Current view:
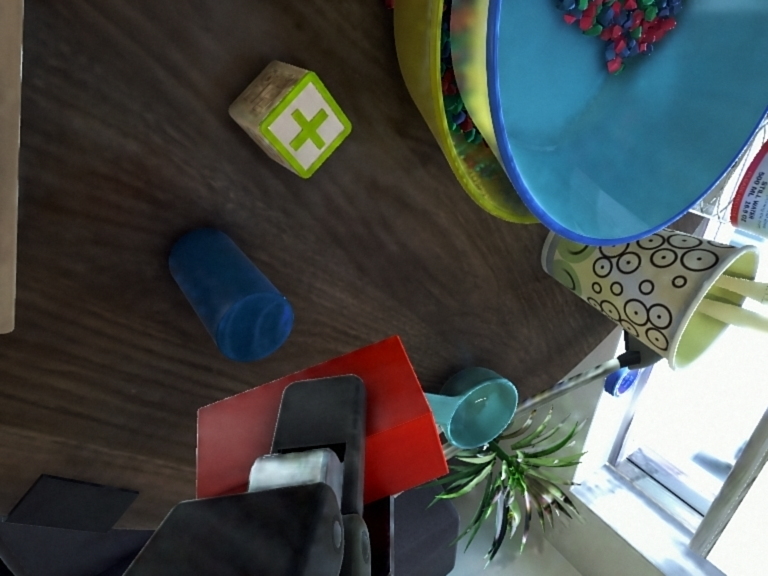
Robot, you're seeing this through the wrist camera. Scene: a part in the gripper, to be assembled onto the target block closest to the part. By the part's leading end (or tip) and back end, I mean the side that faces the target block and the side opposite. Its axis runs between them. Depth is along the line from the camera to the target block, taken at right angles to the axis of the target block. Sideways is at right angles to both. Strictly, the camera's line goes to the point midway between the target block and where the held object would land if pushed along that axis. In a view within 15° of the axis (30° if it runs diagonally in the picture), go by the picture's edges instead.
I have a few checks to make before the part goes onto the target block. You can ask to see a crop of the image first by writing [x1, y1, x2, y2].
[120, 230, 430, 540]
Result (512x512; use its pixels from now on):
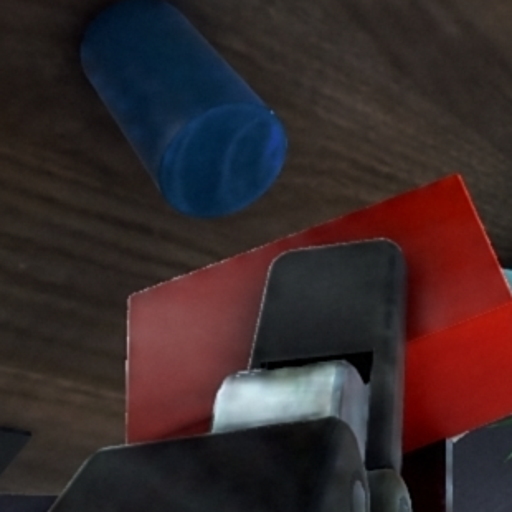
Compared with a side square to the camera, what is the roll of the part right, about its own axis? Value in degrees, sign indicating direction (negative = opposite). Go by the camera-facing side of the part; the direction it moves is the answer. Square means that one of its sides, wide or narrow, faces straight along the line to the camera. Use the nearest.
-10
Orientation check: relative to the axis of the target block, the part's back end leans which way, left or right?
Left
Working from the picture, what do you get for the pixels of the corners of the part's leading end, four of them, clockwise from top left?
[127, 294], [457, 169], [490, 273], [197, 386]
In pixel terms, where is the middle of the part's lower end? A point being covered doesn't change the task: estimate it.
[321, 283]
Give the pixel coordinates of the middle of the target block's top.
[226, 162]
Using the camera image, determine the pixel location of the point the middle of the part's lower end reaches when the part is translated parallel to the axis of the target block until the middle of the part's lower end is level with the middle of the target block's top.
[226, 161]
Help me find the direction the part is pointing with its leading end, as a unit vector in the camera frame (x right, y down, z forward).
[-0.27, -0.57, 0.78]
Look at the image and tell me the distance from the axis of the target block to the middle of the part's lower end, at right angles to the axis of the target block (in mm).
0.2 mm
